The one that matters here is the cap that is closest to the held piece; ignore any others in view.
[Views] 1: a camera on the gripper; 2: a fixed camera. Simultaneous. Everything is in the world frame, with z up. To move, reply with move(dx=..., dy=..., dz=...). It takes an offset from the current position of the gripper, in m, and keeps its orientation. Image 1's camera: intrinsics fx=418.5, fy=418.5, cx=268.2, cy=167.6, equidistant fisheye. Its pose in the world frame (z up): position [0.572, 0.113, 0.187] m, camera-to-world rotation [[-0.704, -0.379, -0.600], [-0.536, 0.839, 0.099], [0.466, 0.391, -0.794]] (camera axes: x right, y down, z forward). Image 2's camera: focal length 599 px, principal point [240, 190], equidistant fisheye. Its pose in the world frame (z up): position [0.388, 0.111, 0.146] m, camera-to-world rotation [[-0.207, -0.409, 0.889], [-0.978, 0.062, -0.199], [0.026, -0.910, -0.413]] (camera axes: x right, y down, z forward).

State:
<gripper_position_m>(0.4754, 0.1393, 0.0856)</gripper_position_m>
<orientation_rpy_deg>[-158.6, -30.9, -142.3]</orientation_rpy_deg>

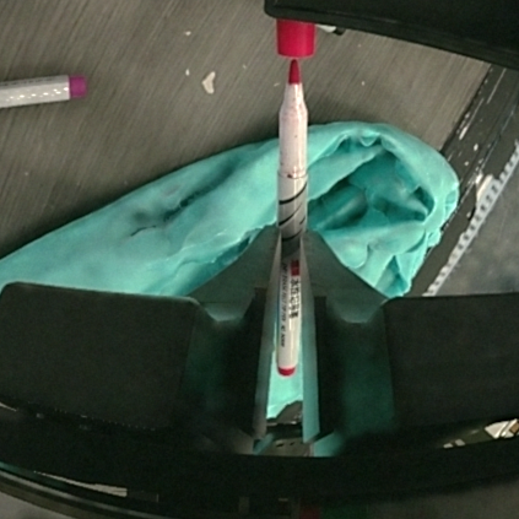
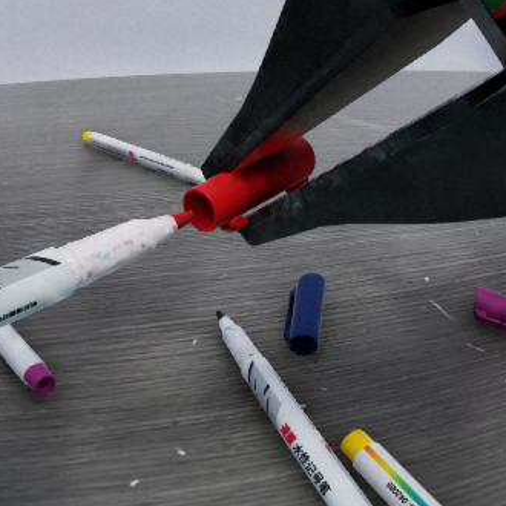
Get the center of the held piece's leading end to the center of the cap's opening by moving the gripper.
move(dx=0.0009, dy=-0.0014, dz=0.0004)
